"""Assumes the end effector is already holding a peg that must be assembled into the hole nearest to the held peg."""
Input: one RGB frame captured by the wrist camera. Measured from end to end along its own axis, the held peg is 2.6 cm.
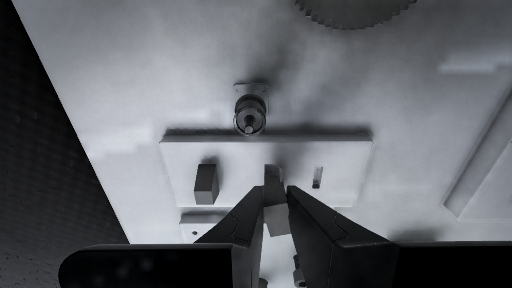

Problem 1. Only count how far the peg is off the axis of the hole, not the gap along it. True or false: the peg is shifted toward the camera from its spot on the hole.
False
